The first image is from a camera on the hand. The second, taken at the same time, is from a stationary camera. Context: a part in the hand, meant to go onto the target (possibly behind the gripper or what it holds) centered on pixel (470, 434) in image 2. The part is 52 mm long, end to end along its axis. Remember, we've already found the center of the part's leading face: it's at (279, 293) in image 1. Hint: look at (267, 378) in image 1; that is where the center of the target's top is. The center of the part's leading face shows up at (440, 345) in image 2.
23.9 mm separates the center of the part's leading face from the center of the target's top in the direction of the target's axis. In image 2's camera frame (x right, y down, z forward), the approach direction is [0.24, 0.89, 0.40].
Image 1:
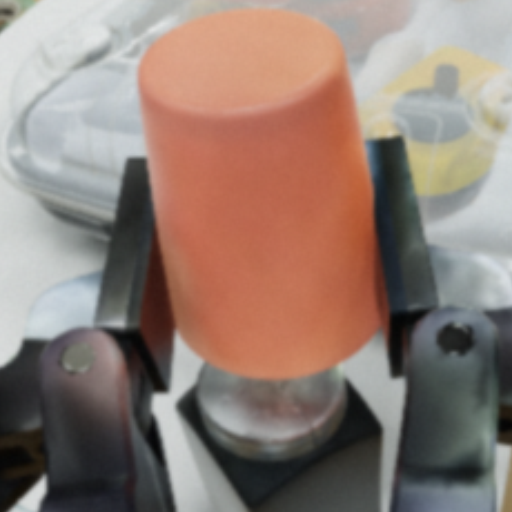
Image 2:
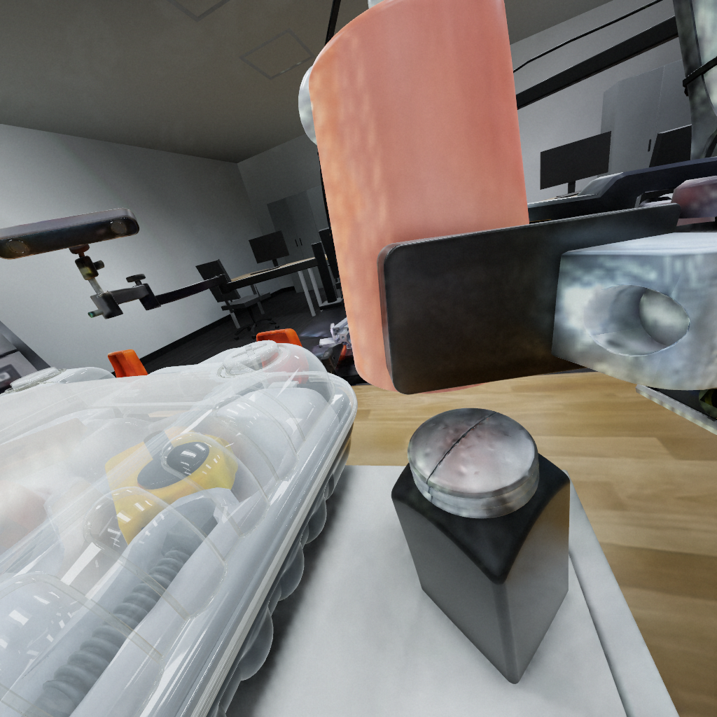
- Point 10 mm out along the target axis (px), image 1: (262, 351)
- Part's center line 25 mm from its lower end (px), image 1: (262, 194)
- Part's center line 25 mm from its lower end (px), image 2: (423, 232)
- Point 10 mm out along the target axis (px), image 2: (467, 401)
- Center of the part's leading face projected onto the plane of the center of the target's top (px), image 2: (451, 427)
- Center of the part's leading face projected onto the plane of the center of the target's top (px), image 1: (289, 365)
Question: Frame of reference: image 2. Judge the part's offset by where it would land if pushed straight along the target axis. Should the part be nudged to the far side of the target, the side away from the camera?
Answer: No
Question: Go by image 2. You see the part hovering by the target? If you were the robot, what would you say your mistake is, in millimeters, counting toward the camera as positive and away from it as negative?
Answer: -3.2 mm
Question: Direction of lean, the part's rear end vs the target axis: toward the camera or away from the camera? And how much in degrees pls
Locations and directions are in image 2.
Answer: 1° toward
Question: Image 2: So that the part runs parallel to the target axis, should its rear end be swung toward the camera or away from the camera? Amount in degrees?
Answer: 1° away
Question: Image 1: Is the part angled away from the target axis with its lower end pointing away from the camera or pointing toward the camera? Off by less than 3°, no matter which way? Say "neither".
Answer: neither
